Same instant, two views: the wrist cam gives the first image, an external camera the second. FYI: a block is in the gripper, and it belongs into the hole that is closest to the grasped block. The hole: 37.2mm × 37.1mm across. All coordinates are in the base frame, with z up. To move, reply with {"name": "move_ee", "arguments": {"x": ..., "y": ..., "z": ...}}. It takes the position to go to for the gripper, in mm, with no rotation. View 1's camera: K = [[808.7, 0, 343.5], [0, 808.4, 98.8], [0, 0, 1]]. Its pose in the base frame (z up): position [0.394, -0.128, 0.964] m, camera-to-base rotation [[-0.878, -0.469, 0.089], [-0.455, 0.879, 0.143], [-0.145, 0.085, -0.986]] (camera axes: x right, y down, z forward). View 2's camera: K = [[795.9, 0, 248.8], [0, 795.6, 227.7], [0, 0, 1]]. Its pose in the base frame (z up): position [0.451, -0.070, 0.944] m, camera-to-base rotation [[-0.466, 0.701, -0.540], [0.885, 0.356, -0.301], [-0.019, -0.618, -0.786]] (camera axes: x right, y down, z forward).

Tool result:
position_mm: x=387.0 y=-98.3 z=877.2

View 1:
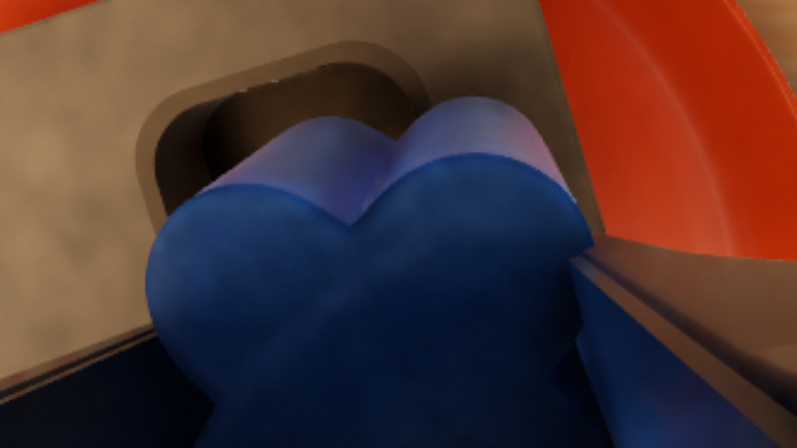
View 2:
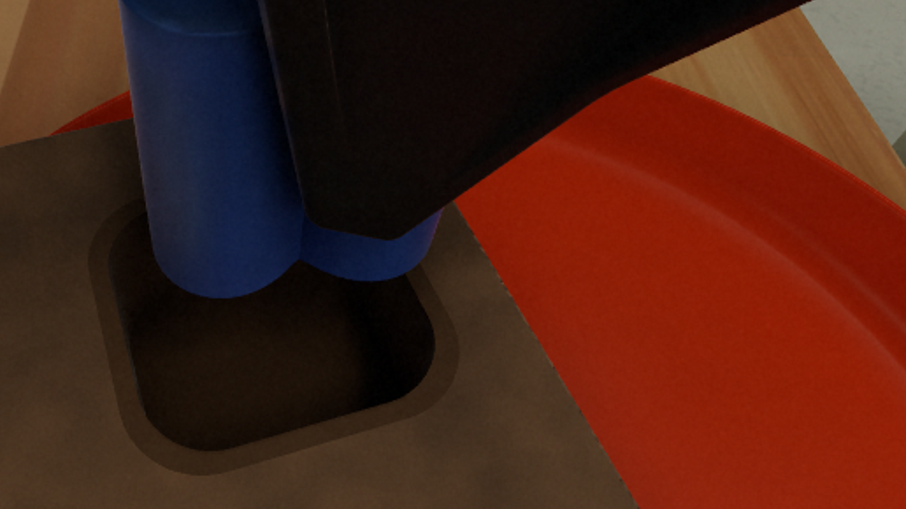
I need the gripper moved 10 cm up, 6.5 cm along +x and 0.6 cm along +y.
{"name": "move_ee", "arguments": {"x": 452.0, "y": -92.3, "z": 977.2}}
